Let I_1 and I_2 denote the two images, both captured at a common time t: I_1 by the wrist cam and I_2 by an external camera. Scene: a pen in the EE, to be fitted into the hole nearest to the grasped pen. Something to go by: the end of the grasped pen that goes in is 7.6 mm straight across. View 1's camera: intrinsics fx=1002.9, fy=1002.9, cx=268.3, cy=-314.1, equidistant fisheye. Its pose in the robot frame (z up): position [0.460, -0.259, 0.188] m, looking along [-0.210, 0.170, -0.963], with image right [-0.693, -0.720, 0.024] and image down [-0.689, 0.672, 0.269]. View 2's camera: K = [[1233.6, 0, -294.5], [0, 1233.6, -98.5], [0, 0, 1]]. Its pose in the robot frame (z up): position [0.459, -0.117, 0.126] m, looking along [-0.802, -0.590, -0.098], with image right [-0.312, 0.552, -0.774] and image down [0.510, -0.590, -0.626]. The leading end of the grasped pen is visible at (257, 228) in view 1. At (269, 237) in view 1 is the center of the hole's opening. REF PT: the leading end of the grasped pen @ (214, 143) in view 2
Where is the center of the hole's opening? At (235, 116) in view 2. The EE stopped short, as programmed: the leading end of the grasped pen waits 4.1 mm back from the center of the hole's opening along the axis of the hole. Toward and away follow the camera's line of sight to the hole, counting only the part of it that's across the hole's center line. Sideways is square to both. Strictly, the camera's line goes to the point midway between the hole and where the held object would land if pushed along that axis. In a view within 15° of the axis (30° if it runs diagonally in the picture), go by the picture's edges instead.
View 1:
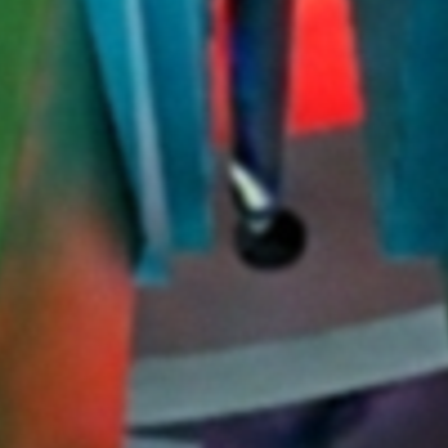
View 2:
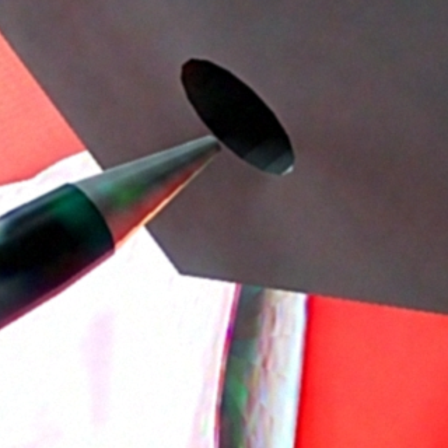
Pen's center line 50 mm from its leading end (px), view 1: (258, 107)
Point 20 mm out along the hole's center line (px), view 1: (268, 185)
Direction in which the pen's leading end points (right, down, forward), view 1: [-0.01, 0.76, 0.65]
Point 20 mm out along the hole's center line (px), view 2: (73, 247)
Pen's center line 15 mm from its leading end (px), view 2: (79, 224)
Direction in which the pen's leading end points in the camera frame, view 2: [0.88, -0.44, 0.19]
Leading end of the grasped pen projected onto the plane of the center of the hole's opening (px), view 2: (247, 117)
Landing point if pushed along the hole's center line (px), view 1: (258, 238)
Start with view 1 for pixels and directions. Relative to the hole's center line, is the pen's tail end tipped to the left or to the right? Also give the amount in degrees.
Right, 1°
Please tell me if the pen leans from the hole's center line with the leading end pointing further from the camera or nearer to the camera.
Further
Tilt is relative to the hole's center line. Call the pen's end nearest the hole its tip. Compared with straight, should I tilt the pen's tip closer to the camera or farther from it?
Closer to the camera.
